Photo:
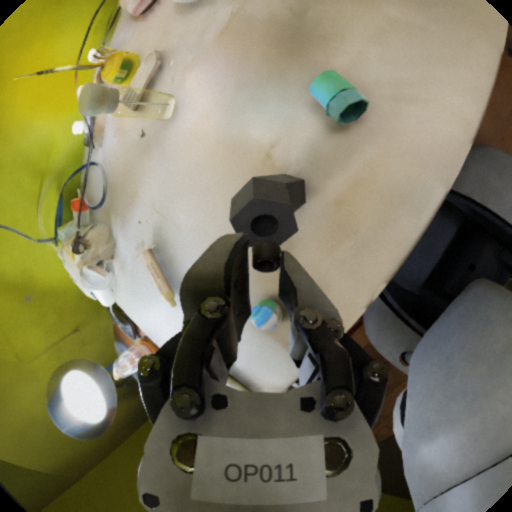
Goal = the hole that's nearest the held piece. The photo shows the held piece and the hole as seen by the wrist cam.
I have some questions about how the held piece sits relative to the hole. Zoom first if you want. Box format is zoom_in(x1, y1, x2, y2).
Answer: zoom_in(230, 180, 330, 280)
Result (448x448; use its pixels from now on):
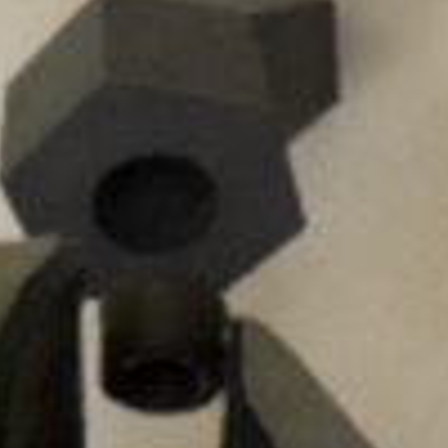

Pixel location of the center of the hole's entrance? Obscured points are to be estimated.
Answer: (156, 206)

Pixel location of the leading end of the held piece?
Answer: (162, 311)

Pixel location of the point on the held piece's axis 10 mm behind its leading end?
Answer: (161, 376)

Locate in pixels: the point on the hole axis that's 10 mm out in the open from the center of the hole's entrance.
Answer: (160, 255)

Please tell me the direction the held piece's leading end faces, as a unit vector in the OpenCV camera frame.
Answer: [0.05, -0.80, 0.60]

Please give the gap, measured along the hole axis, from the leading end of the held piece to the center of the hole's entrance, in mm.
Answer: 14.8

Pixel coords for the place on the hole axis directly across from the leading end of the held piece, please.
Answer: (163, 281)

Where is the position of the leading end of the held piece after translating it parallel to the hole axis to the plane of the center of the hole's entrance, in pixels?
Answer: (156, 235)

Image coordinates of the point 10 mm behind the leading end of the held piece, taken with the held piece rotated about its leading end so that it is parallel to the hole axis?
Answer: (167, 369)

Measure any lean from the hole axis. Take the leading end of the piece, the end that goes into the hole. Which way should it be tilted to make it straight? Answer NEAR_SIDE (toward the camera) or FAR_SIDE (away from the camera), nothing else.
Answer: FAR_SIDE

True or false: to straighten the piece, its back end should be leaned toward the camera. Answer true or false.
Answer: true

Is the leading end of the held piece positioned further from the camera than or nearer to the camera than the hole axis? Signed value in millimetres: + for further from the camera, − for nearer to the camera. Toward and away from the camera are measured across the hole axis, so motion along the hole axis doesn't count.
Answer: +5.0

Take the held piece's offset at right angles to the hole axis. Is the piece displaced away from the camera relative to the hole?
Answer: Yes
